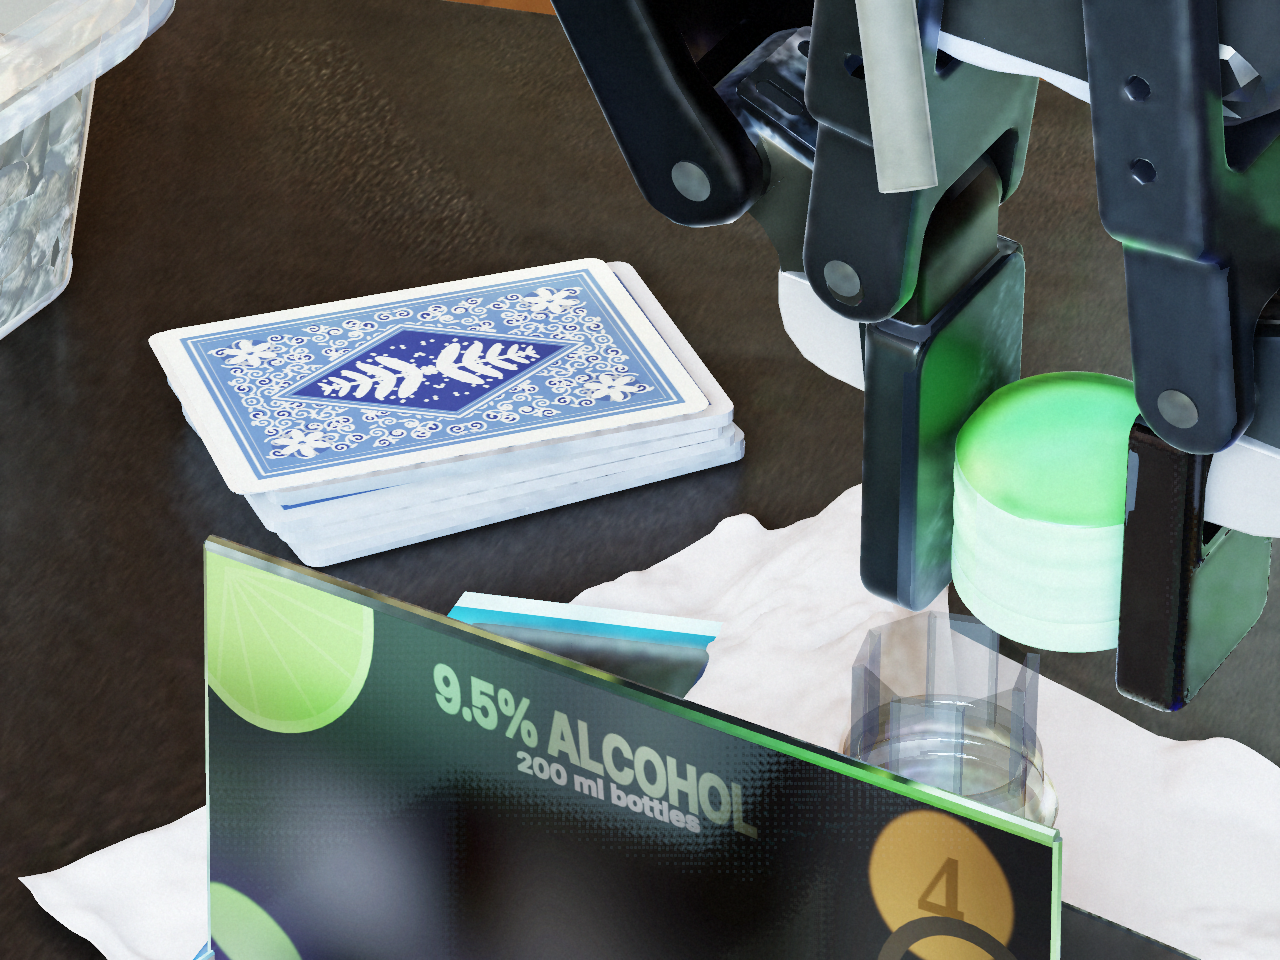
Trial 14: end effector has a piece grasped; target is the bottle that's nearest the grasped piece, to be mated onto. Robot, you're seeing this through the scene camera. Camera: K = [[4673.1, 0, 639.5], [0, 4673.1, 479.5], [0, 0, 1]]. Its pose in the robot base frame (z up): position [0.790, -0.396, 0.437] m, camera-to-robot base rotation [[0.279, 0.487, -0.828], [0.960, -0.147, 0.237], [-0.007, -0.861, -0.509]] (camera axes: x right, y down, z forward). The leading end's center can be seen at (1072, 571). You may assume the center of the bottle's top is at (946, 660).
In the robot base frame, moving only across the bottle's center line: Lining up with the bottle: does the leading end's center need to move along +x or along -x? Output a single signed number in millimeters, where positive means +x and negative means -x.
-8.0
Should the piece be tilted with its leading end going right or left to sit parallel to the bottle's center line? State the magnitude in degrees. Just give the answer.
left, 1°
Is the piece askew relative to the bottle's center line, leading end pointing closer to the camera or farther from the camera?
farther
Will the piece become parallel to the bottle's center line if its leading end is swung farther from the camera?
no
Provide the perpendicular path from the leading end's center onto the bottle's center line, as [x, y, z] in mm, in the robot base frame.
[-8.0, -11.1, 0.0]
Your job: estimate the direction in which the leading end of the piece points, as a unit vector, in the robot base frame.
[-0.16, 0.07, -0.98]
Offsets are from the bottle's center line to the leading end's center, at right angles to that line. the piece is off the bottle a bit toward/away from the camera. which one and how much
toward, 3.4 mm
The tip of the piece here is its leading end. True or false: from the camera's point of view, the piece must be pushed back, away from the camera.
True
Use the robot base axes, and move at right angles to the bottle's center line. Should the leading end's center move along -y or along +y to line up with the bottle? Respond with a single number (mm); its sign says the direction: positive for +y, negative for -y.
-11.1
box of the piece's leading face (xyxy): [952, 492, 1193, 653]
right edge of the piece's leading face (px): (1193, 575)
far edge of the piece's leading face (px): (1074, 492)
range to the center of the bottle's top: 51.0 cm
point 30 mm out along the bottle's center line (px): (953, 421)
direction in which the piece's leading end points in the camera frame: [0.03, 0.76, 0.65]
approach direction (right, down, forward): [0.01, 0.86, 0.51]
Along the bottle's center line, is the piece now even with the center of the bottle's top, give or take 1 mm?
no
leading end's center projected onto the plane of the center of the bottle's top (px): (1067, 682)
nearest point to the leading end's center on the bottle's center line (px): (949, 550)
